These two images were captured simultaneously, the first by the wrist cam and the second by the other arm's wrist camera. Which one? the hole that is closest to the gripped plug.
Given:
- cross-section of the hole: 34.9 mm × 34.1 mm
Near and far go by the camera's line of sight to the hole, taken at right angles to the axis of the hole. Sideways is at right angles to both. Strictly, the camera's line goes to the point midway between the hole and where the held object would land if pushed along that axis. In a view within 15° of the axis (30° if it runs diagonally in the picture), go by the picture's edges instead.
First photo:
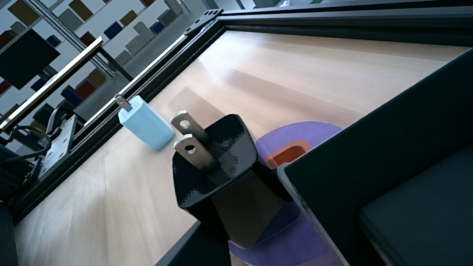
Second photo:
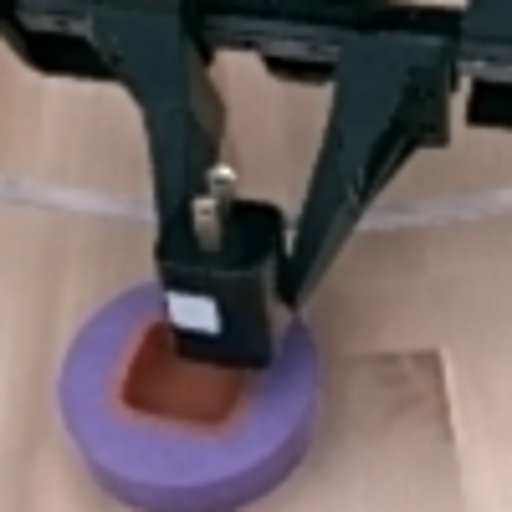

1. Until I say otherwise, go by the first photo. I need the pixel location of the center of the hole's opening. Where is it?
(281, 181)

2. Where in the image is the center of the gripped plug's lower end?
(260, 204)

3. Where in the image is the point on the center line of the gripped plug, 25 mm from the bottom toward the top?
(229, 175)

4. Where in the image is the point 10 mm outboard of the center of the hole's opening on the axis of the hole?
(271, 169)

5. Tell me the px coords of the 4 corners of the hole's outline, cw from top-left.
(243, 176), (299, 140), (331, 187), (260, 230)

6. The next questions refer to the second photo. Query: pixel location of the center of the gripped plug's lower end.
(233, 330)

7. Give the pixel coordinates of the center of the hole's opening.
(188, 371)

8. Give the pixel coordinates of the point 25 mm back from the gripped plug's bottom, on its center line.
(224, 267)

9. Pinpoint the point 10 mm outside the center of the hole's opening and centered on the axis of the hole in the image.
(183, 351)

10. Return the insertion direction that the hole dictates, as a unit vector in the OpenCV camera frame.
[0.02, 0.58, 0.82]

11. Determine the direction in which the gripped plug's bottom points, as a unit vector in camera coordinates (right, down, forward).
[0.03, 0.66, 0.75]

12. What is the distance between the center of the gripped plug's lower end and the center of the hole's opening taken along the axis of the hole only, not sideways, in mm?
7.9

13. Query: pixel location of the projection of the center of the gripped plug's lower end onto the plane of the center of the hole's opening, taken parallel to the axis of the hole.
(236, 346)

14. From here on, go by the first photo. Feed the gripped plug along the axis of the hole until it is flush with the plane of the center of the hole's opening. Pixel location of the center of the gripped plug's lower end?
(269, 213)

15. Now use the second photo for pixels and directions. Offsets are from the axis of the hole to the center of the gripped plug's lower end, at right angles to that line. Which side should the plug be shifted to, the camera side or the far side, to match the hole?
The camera side, 5.7 mm.

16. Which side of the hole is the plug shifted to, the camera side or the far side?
The far side, 5.7 mm.

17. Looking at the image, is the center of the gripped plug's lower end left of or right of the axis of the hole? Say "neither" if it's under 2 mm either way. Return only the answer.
Right

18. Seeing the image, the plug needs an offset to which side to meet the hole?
The left

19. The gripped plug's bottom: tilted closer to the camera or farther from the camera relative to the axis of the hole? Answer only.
Closer

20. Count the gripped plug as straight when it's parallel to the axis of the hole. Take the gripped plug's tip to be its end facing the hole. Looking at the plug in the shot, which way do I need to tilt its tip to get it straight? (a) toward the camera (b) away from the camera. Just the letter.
b

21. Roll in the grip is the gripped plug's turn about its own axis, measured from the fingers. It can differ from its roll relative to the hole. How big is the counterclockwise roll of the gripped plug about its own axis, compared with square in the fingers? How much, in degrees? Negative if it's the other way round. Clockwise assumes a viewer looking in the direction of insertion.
0

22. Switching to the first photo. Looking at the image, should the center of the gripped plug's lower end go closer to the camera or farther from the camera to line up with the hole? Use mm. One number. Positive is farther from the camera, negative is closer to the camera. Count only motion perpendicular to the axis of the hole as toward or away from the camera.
8.4
